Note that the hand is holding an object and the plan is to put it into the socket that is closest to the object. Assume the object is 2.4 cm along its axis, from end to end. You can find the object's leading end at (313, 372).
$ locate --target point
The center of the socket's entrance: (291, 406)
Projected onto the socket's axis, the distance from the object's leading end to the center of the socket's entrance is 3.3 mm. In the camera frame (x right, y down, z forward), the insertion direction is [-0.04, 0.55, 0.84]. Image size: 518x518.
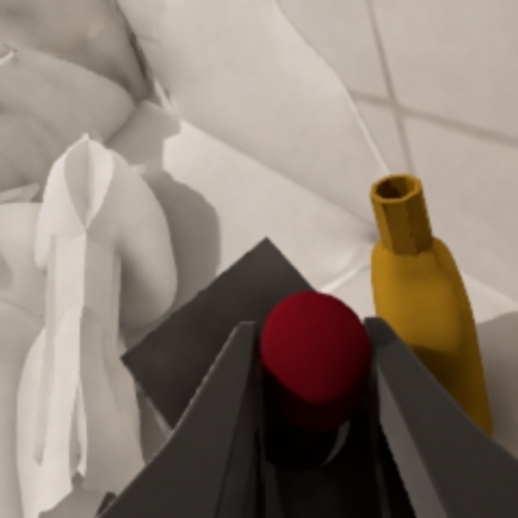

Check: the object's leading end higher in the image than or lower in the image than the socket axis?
Higher
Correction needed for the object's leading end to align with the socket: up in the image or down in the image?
Down
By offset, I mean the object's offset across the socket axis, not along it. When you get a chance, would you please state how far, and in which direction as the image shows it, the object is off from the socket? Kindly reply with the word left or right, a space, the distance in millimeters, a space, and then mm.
right 3.4 mm
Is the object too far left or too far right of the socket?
right
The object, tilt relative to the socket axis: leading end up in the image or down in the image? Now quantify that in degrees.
Up, 2°
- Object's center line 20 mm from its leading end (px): (326, 350)
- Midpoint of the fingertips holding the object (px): (311, 349)
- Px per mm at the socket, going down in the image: 6.5
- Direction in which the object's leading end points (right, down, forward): [-0.03, 0.52, 0.85]
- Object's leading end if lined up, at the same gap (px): (293, 403)
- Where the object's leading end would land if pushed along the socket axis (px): (311, 376)
